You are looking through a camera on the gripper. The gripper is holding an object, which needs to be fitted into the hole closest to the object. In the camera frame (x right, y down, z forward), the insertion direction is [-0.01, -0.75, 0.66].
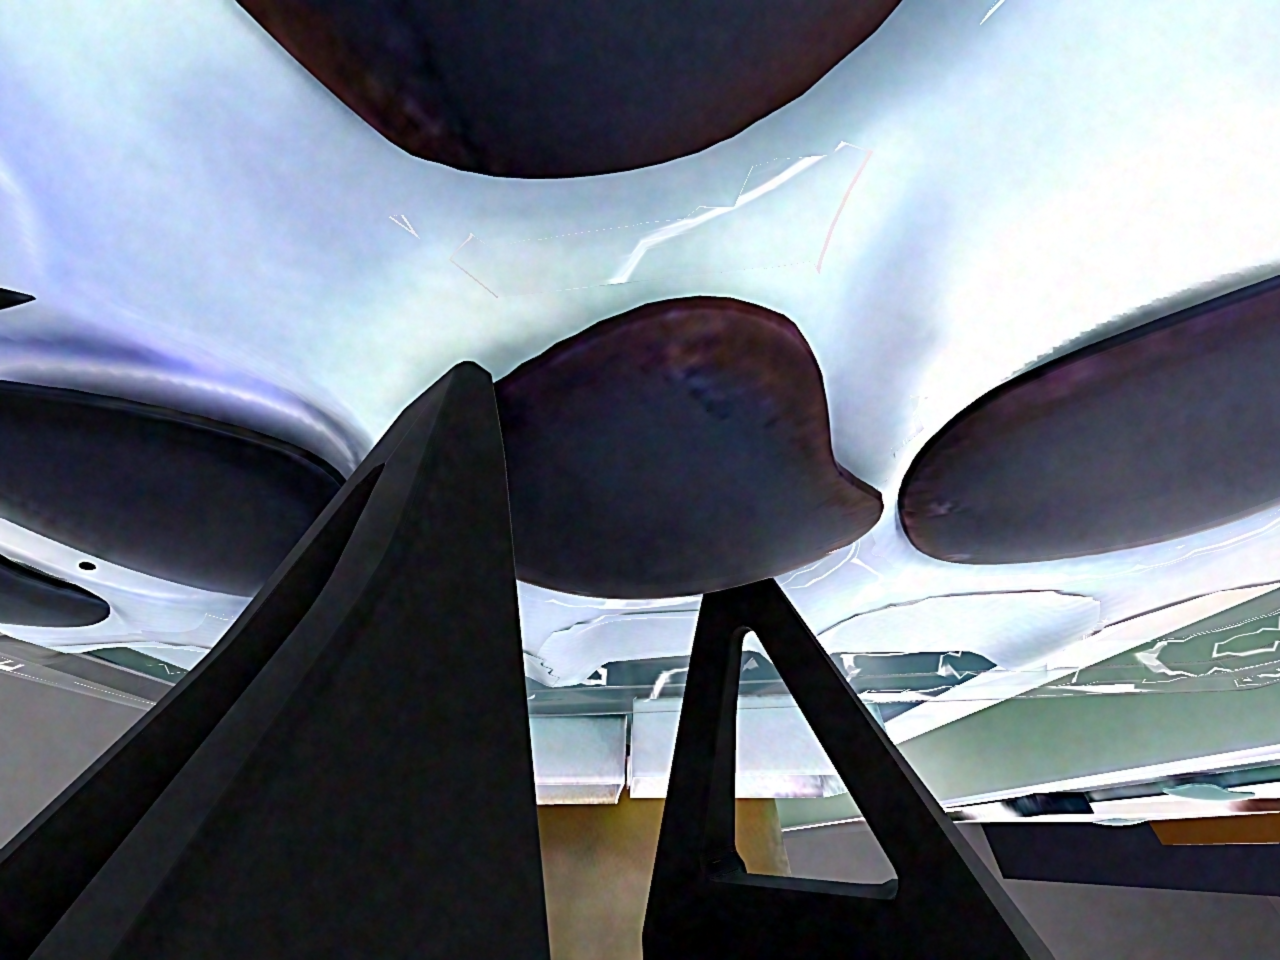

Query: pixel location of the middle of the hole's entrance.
(645, 515)
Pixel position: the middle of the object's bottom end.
(647, 508)
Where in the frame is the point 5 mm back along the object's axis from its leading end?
(648, 533)
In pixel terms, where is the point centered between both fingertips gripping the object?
(637, 505)
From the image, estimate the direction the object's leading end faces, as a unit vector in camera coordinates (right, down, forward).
[-0.02, -0.83, 0.55]
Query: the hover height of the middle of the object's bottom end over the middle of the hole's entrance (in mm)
8
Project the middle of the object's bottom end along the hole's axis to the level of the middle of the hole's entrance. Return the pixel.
(647, 477)
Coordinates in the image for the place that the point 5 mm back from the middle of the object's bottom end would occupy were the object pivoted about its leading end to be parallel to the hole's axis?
(648, 531)
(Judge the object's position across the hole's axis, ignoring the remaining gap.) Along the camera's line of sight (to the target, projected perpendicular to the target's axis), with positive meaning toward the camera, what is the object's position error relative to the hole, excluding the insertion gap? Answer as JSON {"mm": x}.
{"mm": 13}
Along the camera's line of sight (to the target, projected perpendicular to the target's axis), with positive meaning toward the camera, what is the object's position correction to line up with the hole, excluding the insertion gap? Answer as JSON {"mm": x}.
{"mm": -13}
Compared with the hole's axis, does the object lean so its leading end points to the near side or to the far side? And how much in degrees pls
8° to the near side
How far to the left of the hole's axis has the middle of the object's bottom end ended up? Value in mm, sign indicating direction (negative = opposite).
0
